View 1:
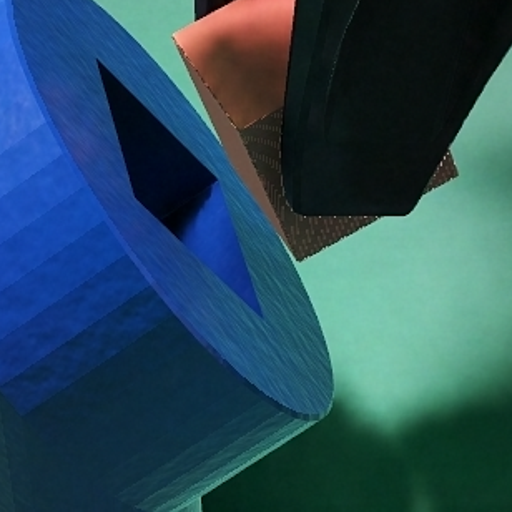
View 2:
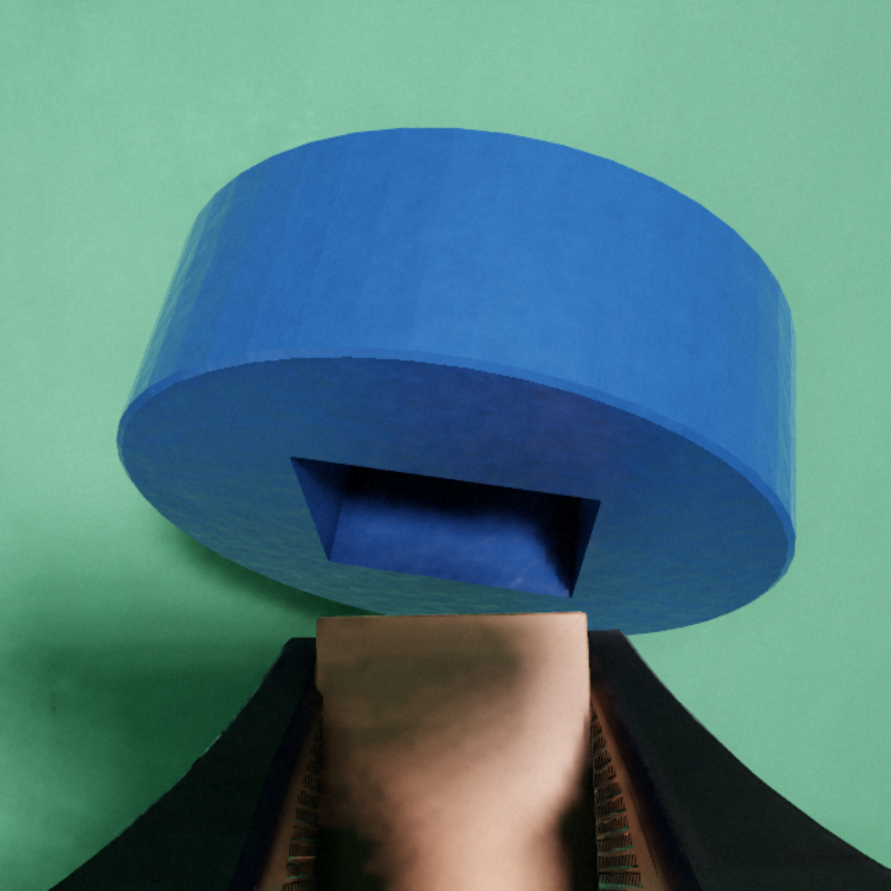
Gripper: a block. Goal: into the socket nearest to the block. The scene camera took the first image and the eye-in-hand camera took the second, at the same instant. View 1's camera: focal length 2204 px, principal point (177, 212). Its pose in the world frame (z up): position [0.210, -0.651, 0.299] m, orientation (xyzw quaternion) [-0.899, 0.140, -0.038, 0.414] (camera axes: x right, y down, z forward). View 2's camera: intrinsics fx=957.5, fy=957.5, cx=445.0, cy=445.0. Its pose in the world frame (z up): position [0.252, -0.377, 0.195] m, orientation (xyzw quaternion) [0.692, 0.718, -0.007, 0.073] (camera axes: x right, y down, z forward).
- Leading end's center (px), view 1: (233, 148)
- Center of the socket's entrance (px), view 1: (179, 188)
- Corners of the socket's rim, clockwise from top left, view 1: (95, 56), (218, 179), (264, 321), (134, 197)
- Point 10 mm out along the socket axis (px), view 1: (229, 153)
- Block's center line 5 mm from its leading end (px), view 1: (261, 133)
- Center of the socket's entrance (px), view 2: (446, 535)
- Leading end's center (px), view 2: (454, 617)
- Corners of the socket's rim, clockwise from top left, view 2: (289, 456), (601, 500), (571, 598), (328, 561)
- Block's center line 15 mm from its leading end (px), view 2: (456, 739)
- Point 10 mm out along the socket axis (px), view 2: (433, 607)
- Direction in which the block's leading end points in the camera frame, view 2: [-0.02, -0.98, 0.20]
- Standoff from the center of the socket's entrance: 10.3 mm
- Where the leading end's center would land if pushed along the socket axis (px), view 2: (466, 543)
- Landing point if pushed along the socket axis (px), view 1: (182, 183)
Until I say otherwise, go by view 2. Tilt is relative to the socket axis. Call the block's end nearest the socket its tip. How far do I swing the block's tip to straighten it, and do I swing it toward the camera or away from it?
15°, away from the camera
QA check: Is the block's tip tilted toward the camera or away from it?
The tip is tilted 15° toward the camera.
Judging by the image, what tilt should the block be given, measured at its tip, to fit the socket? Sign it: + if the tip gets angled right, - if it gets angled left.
11°
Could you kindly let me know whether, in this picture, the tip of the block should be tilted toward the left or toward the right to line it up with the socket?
The tip should be tilted toward the right.
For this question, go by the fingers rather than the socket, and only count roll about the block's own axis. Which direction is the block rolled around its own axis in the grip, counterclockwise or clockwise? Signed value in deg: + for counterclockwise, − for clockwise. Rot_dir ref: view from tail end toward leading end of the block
1
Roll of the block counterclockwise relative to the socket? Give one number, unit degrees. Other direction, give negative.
0
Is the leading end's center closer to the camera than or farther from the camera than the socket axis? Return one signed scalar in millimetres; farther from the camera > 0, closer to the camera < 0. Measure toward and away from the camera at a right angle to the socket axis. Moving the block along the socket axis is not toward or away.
1.6
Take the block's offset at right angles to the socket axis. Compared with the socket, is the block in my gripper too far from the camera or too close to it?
It's too far from the camera.
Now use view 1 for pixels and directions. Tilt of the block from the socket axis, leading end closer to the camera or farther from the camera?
Closer
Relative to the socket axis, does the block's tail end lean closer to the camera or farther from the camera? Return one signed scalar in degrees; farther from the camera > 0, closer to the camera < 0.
18
